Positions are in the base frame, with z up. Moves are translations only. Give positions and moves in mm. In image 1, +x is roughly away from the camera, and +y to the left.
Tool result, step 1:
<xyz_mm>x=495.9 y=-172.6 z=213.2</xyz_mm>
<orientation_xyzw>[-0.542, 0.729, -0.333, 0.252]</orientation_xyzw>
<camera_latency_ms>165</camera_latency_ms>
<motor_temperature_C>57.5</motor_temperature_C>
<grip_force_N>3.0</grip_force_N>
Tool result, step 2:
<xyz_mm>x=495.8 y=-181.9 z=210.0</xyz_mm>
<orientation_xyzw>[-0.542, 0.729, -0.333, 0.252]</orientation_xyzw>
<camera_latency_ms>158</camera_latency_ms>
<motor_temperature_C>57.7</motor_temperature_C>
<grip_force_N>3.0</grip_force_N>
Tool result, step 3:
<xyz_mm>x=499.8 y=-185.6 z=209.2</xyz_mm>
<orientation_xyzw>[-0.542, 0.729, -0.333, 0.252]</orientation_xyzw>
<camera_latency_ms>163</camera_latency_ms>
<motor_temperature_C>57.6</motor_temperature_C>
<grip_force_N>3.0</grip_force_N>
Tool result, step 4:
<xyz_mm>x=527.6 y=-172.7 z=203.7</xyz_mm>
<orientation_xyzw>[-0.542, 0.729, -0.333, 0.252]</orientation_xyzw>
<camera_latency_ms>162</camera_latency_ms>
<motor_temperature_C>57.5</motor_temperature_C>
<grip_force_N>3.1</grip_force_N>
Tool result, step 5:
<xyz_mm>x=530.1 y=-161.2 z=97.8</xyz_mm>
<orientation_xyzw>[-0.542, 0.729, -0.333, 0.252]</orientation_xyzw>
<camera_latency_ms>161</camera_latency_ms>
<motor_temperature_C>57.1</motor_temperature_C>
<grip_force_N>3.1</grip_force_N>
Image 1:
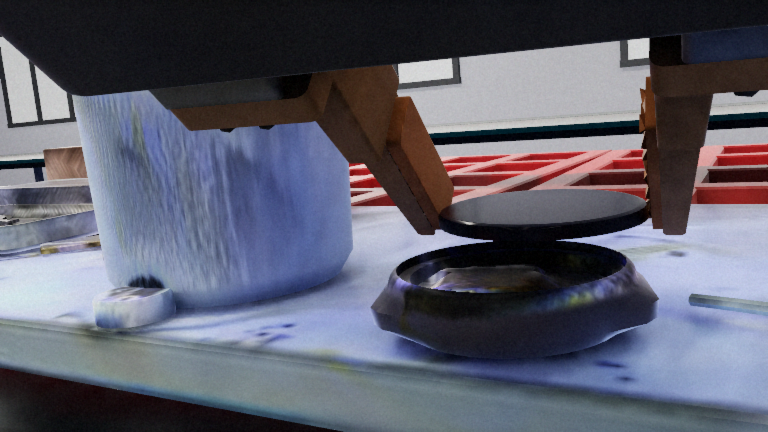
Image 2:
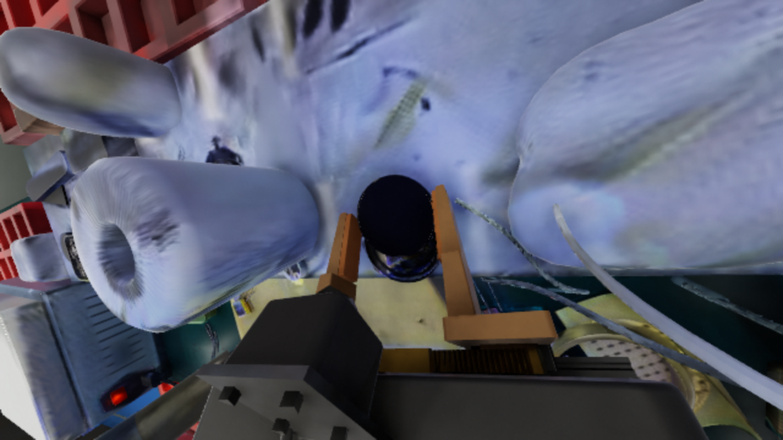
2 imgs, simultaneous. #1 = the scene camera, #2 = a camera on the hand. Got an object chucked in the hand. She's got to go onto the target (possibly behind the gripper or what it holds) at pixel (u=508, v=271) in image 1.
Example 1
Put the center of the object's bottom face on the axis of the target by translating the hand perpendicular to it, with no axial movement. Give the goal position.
x=515.5 y=-152.8 z=97.8
